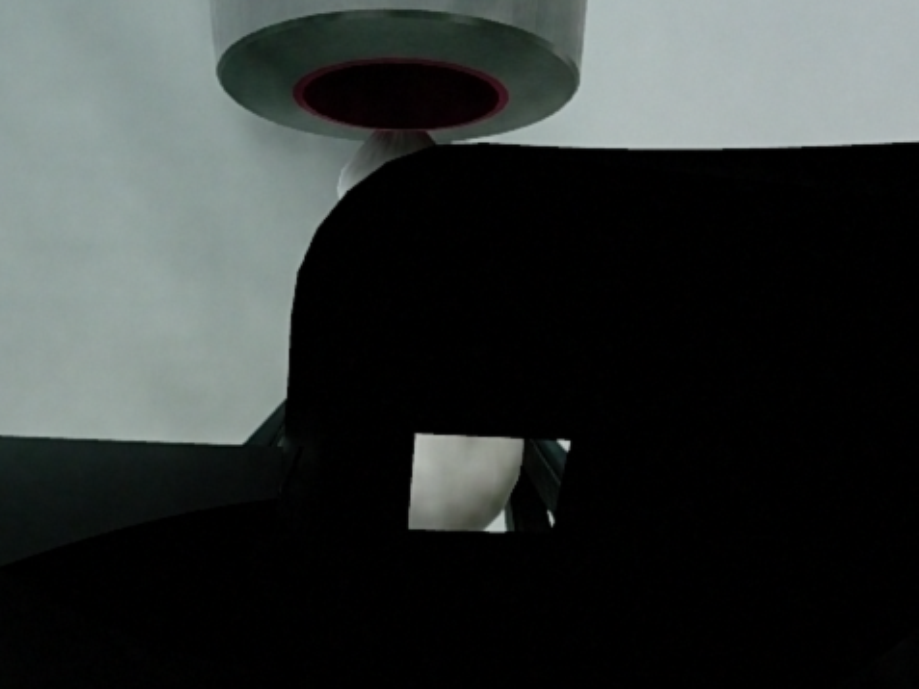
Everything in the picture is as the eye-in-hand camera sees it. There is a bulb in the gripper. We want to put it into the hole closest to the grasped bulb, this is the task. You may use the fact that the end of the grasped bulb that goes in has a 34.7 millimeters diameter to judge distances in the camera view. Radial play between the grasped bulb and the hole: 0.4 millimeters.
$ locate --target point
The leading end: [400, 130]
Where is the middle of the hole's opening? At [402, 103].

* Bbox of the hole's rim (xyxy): [302, 63, 499, 129]
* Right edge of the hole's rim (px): [497, 104]
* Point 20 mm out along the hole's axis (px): [403, 218]
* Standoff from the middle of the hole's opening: 4 mm
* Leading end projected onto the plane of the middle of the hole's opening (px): [400, 109]
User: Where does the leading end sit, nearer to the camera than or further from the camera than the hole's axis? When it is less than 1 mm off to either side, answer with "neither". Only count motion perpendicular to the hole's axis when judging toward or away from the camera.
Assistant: Further
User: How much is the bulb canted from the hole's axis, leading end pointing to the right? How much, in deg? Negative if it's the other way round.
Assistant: 0
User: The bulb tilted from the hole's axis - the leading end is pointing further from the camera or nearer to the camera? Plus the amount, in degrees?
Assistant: Nearer, 14°
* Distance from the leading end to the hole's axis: 4 mm
